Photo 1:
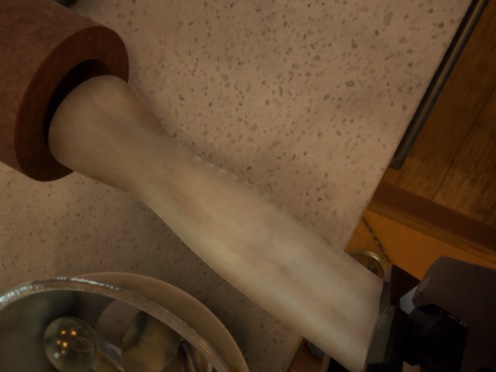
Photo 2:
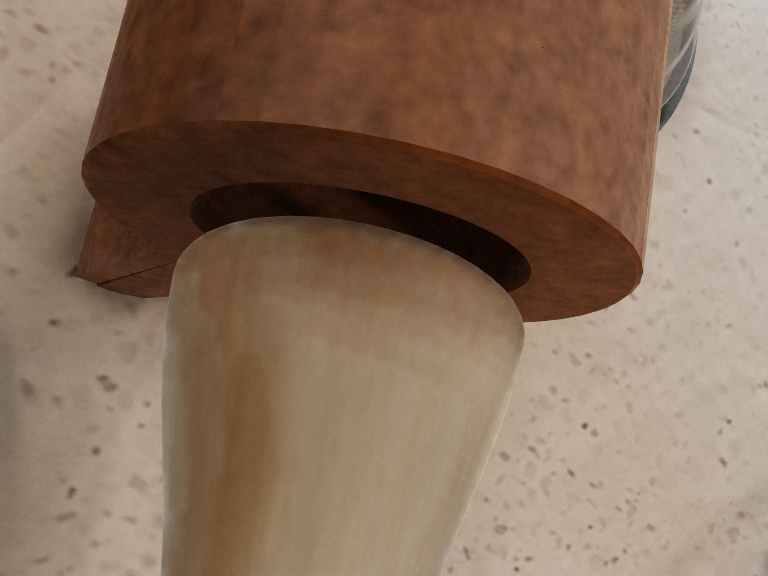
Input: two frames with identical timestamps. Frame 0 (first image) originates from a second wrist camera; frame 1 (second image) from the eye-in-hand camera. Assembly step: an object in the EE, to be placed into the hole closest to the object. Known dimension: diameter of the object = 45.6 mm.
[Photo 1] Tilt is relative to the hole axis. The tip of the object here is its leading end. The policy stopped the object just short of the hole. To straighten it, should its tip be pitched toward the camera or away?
Its tip should be pitched toward the camera.
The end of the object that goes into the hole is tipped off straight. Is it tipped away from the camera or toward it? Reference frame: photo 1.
away
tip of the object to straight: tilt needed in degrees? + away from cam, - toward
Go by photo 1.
-8.1°
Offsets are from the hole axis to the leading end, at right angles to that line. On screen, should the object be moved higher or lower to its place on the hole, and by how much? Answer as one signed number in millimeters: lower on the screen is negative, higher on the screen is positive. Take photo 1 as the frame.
+2.5 mm
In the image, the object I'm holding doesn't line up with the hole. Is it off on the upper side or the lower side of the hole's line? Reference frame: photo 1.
lower
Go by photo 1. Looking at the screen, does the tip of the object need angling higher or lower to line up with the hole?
Lower
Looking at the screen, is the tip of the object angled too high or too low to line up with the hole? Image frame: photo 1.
Too high
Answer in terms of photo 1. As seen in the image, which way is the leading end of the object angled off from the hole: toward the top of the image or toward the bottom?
top
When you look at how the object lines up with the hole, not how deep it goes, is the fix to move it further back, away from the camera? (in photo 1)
Yes
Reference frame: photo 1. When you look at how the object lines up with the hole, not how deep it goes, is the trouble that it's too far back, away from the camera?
No
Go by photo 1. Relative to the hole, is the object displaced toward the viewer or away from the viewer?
Toward the viewer
